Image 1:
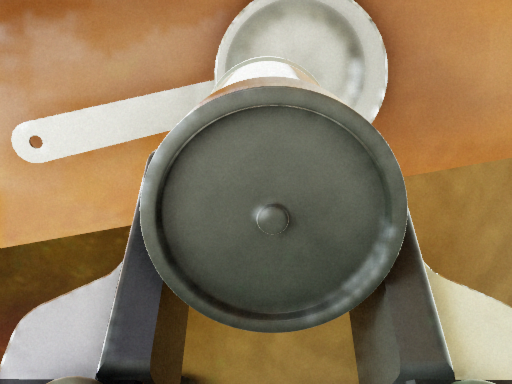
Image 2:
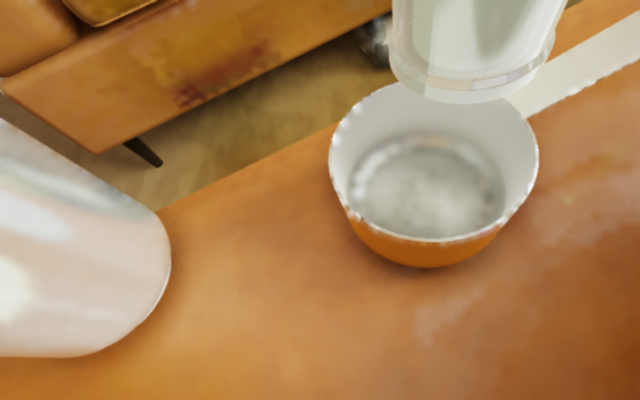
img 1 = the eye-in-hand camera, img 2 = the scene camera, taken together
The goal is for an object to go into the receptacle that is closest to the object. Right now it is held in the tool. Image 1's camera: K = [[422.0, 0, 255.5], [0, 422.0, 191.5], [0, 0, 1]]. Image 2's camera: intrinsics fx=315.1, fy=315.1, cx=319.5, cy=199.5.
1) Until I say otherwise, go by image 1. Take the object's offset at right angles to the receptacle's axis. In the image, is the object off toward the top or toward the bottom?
Bottom

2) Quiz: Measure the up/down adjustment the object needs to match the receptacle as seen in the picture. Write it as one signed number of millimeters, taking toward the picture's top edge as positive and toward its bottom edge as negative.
+8.8 mm

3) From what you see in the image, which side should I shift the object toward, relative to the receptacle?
The right

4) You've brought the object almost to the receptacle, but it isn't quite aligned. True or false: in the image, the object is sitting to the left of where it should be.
True
